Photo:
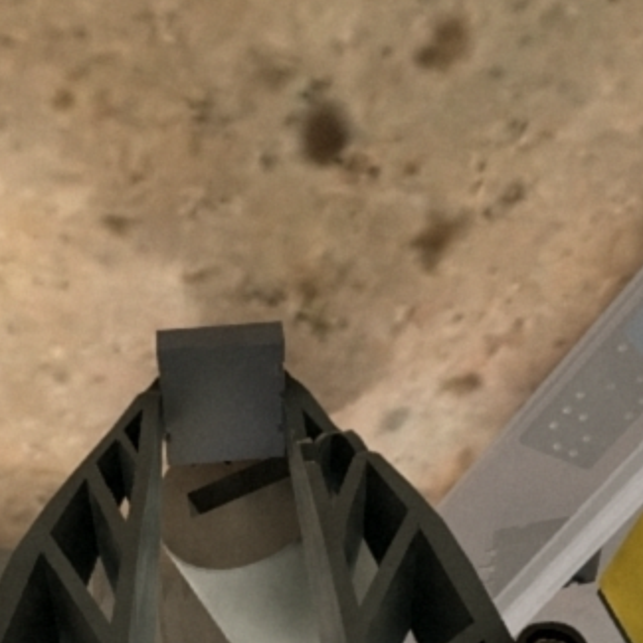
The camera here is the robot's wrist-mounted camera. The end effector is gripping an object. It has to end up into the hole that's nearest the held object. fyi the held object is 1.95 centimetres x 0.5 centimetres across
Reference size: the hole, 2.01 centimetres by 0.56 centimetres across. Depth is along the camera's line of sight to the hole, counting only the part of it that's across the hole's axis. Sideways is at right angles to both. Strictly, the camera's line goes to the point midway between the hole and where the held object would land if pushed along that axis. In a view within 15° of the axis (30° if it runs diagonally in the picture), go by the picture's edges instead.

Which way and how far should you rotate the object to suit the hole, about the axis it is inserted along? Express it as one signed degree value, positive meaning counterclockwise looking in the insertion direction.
+6°
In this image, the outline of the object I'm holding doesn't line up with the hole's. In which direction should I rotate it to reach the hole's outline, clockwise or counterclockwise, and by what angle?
Counterclockwise, 6°.
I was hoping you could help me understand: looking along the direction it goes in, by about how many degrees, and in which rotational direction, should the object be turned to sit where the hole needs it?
6° counterclockwise
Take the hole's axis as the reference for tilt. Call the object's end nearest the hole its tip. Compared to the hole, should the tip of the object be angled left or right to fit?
Right.
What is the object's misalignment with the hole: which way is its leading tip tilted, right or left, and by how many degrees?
Left, 18 degrees
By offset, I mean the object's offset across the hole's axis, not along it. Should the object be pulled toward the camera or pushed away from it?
pulled
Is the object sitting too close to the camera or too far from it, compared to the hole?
Too far
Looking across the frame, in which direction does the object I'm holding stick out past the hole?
To the left.
